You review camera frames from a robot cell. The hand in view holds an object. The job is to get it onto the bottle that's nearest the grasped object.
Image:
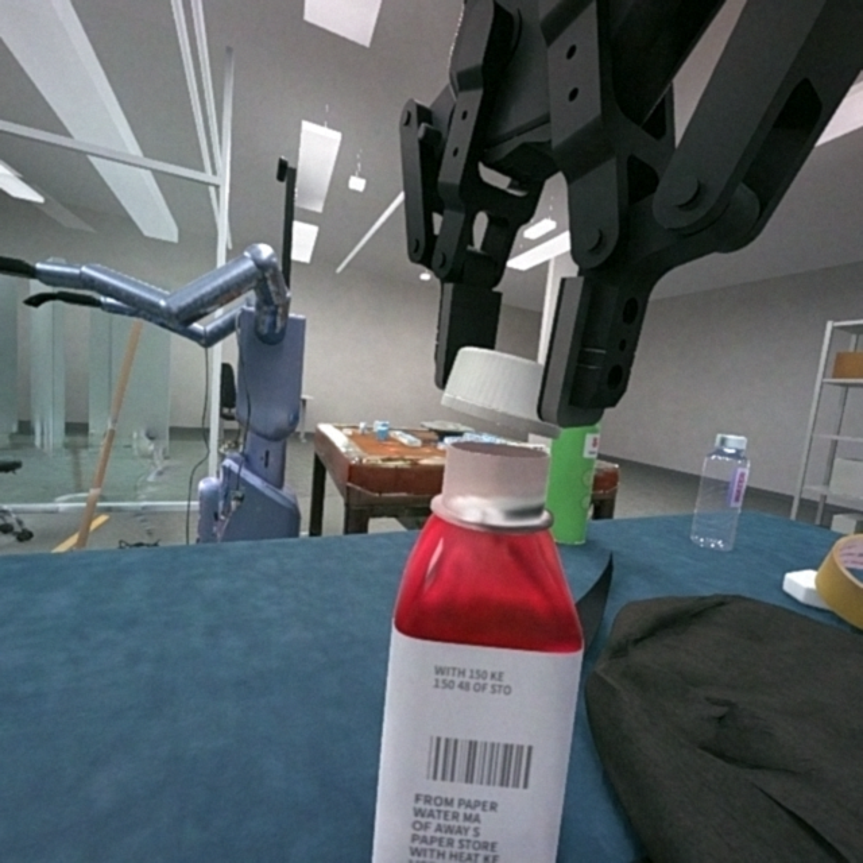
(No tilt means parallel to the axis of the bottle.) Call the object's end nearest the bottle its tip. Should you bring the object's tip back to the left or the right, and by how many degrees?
The right, 11°
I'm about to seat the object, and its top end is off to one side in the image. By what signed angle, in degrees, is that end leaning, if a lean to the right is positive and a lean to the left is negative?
11°
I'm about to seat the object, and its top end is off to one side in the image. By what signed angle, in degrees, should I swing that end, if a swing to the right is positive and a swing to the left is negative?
-11°
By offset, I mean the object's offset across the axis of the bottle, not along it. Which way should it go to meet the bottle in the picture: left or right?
Right
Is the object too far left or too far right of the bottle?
left
